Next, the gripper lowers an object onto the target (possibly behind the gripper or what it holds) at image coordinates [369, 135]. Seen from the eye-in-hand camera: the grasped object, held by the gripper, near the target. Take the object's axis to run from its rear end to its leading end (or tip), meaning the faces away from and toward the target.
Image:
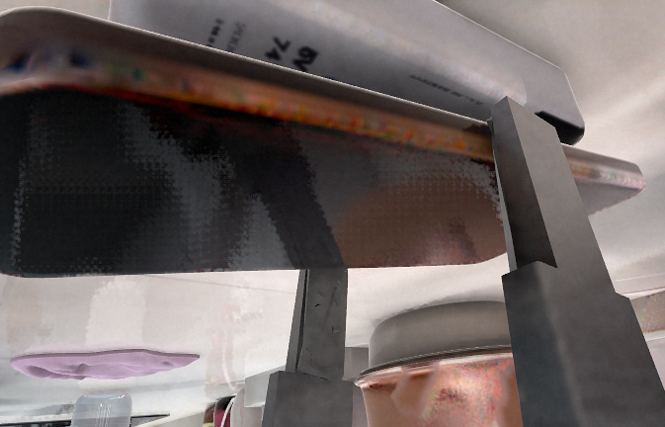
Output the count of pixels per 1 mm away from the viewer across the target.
1.9

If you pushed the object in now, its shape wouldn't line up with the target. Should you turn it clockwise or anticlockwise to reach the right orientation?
Turn it anticlockwise.

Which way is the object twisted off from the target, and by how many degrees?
Clockwise, 2°

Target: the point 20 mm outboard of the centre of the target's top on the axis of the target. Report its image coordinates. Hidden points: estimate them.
[375, 190]

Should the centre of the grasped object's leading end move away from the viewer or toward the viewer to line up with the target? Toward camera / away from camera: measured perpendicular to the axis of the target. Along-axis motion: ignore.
Away

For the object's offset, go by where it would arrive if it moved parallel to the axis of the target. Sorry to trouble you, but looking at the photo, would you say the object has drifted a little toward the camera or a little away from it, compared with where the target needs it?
toward

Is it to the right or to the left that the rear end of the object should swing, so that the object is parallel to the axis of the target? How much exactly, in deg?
6° left

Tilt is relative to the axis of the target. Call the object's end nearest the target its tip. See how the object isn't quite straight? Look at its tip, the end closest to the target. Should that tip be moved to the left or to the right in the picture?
Right

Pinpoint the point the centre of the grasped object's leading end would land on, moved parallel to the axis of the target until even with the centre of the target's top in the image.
[372, 120]

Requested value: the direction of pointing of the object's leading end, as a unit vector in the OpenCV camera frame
[-0.21, -0.91, 0.35]

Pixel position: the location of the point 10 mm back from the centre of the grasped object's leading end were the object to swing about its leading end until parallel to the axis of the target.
[385, 226]

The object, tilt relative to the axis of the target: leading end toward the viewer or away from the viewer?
Toward

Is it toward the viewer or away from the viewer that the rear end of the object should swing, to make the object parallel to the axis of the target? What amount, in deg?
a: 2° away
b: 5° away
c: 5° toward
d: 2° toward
c

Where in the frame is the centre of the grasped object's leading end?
[381, 194]

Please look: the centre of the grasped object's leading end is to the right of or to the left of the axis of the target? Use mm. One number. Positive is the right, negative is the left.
1.6

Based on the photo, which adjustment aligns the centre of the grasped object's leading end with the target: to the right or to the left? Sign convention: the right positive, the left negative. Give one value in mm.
-1.6
